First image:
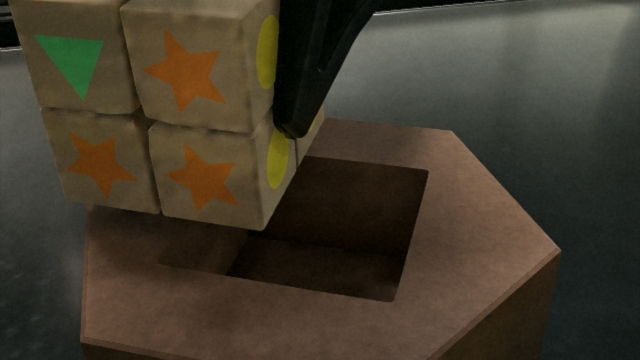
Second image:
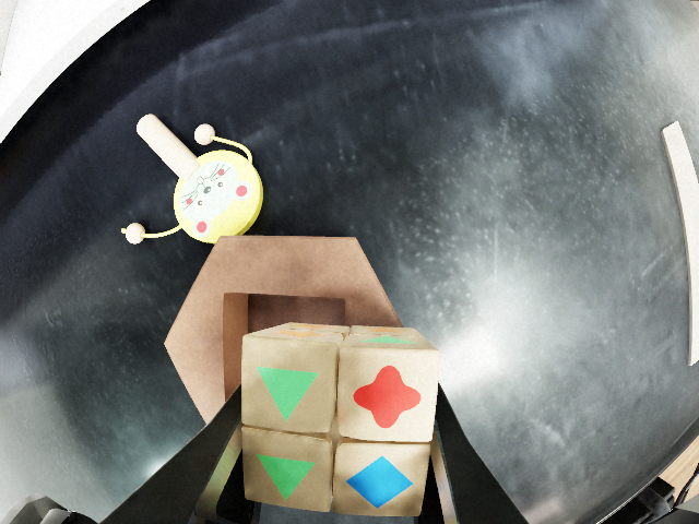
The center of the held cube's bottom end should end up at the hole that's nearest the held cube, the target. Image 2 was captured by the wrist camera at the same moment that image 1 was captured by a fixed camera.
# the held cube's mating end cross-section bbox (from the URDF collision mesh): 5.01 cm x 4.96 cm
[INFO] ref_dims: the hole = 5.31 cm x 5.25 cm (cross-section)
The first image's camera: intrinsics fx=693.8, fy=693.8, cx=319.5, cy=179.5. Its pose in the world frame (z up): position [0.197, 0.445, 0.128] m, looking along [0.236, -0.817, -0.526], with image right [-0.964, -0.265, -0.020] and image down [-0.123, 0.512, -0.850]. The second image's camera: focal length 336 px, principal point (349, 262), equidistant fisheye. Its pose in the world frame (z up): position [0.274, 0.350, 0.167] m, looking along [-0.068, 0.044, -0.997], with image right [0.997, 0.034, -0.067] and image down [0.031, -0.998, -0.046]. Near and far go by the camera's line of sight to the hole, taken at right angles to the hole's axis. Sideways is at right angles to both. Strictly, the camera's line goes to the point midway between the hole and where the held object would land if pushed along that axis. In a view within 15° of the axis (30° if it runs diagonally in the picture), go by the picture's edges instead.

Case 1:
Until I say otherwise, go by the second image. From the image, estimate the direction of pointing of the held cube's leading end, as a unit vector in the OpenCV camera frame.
[0.06, 0.09, 0.99]

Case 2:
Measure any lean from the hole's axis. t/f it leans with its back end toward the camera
true

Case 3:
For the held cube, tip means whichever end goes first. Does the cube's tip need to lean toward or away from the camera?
It needs to lean toward the camera.

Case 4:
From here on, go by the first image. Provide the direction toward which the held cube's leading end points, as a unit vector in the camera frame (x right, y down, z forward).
[0.03, 0.83, 0.56]

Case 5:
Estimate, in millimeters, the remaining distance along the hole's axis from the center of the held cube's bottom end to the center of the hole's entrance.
5.6 mm

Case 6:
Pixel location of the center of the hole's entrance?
(304, 212)

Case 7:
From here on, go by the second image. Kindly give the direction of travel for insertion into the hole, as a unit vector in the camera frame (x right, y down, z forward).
[0.07, 0.05, 1.00]

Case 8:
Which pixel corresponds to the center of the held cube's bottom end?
(347, 386)

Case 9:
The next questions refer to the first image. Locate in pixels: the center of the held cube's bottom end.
(204, 161)

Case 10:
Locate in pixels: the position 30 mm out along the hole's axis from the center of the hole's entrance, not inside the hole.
(300, 97)

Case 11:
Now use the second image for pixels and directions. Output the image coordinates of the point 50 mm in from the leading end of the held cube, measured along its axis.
(333, 440)

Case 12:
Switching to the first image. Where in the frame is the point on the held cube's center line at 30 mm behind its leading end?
(188, 50)

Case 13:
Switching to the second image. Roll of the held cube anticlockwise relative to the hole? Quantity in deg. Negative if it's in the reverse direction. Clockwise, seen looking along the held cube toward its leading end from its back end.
-1

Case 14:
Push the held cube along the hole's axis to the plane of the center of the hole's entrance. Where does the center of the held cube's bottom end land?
(348, 382)

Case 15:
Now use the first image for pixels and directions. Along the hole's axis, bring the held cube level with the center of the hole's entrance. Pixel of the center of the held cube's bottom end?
(207, 180)

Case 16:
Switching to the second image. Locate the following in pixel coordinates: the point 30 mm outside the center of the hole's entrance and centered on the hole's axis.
(256, 379)

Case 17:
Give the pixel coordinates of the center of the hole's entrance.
(280, 358)

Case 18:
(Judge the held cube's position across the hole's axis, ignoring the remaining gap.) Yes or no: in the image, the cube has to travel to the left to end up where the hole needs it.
Yes

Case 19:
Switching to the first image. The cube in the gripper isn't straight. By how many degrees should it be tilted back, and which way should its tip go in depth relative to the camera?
2°, tip toward the camera

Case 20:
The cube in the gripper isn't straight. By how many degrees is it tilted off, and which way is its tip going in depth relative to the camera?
2°, tip away from the camera
